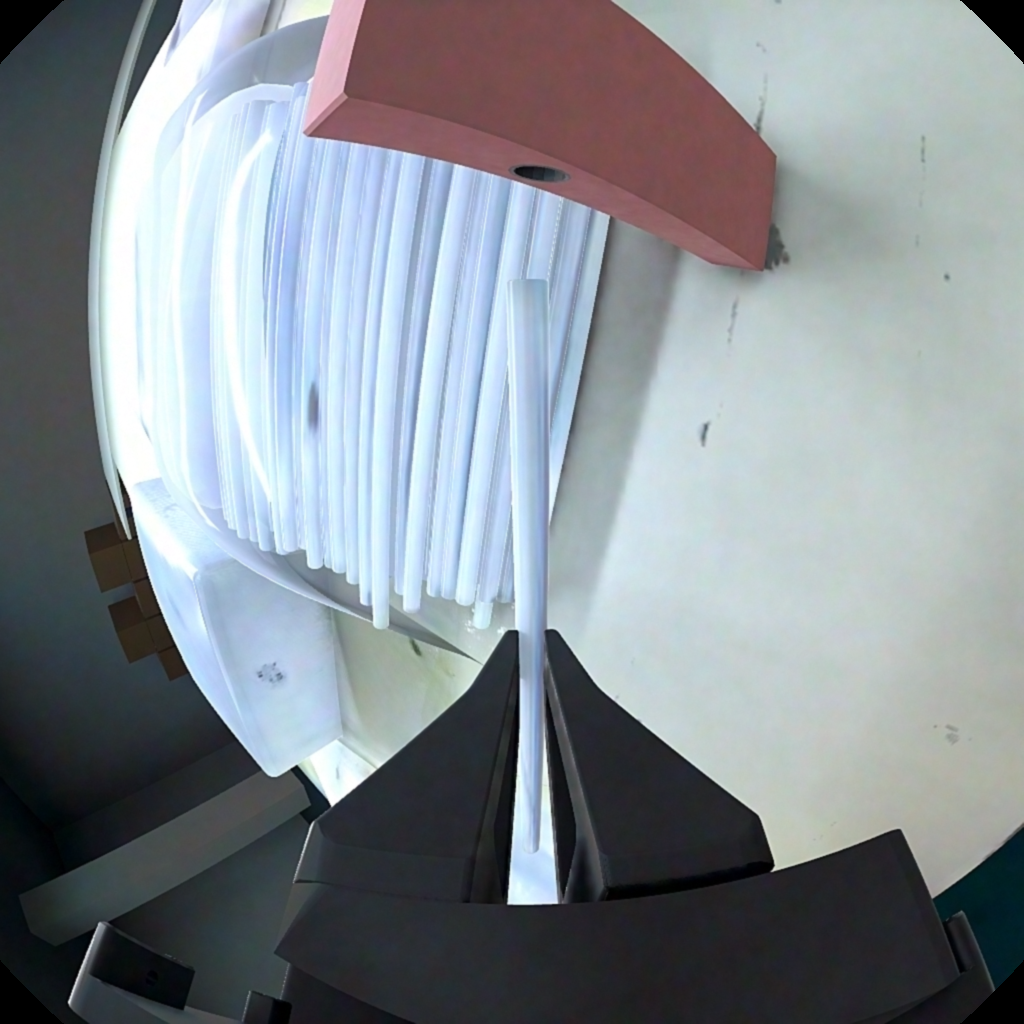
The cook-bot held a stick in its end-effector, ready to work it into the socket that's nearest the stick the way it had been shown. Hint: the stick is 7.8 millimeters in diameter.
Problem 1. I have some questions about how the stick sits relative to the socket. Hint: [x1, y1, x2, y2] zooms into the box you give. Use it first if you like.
[360, 140, 690, 470]
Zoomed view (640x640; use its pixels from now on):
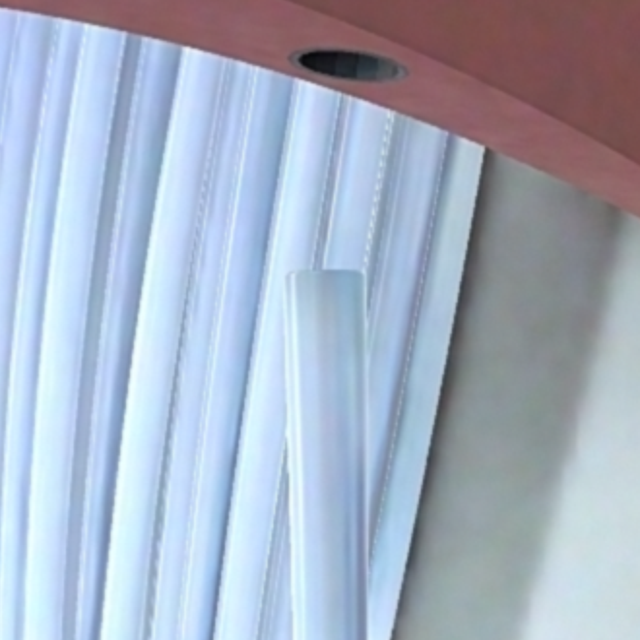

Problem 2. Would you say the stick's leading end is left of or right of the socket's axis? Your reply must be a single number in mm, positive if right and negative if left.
0.4

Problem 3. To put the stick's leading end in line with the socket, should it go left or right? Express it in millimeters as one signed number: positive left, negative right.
0.4
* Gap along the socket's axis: 19.6 mm
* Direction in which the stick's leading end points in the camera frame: [-0.03, -0.90, -0.43]

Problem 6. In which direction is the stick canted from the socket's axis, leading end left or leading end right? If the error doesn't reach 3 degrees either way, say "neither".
Left
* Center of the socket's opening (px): (348, 65)
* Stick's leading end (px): (324, 271)

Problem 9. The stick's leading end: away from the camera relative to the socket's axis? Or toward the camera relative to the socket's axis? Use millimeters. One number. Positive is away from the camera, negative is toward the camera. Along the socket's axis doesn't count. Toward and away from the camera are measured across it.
4.4

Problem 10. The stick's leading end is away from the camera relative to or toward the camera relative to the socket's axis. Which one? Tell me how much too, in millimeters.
Away, 4.4 mm
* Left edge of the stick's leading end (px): (283, 272)
